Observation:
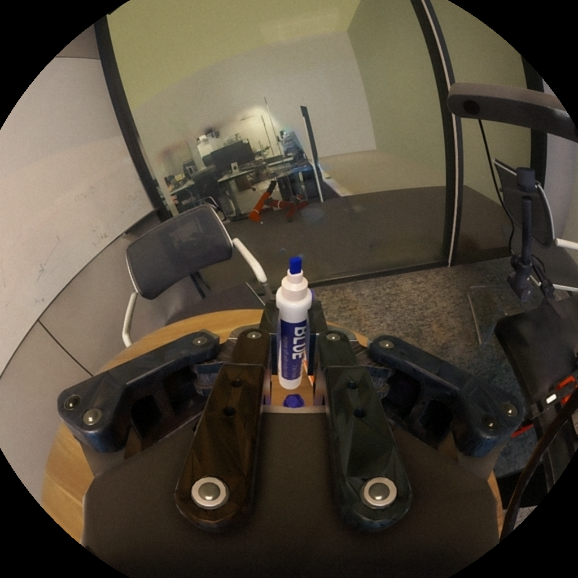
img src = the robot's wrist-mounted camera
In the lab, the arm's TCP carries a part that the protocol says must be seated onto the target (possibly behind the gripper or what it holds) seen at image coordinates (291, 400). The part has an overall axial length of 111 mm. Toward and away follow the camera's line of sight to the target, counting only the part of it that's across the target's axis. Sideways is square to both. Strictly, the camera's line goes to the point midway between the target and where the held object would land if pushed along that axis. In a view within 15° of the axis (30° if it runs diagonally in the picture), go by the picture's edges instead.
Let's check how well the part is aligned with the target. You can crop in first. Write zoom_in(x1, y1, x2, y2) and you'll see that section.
zoom_in(230, 340, 330, 440)
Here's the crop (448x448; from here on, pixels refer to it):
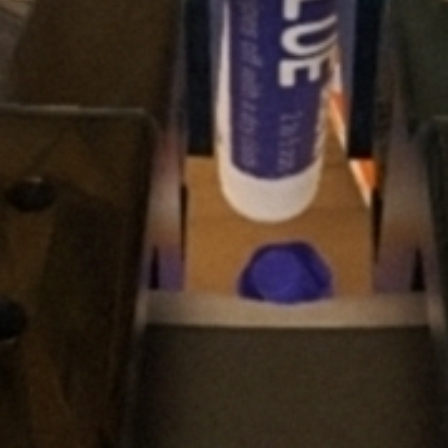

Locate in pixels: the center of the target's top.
[276, 270]

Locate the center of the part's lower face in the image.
[269, 179]

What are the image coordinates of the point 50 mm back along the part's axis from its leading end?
[277, 19]

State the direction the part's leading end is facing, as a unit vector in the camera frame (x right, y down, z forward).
[-0.02, 0.75, 0.66]

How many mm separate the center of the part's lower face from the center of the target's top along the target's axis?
29.9 mm

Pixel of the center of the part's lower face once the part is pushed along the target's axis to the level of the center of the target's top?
[306, 247]

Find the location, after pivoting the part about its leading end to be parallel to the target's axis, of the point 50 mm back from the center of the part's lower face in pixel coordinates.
[179, 11]

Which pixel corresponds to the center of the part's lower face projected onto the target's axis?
[234, 205]

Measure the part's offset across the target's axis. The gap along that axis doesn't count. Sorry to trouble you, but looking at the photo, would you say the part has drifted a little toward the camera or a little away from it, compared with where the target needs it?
away

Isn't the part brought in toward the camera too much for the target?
No

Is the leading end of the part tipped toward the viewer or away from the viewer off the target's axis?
Away

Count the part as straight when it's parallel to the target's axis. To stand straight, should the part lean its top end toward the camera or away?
away

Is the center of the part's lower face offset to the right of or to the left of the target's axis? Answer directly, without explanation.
Right

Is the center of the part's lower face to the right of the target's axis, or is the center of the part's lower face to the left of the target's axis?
Right

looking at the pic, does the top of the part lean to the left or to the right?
right
